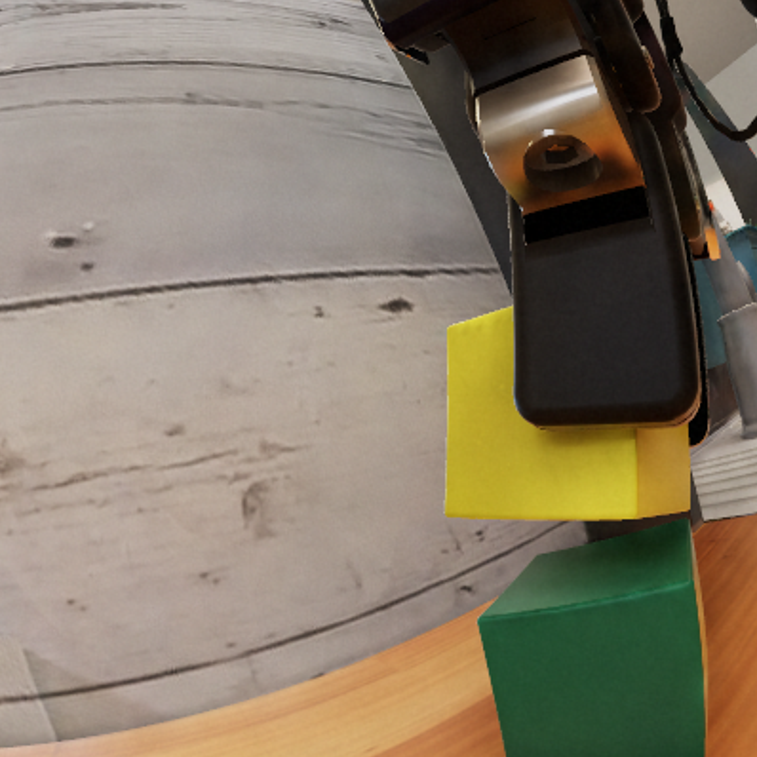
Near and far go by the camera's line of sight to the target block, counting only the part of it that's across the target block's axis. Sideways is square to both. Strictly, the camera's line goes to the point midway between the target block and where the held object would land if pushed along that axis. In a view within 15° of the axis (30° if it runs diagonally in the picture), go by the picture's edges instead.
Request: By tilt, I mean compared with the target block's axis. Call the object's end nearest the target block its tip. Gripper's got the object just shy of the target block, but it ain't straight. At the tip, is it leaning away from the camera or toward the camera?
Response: Toward

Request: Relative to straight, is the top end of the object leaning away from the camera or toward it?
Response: It leans 10 degrees away from the camera.

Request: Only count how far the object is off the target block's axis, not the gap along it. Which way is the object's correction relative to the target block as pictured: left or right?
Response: Right

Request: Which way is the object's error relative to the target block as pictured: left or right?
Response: Left

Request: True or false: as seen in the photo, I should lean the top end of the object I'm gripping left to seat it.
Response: True
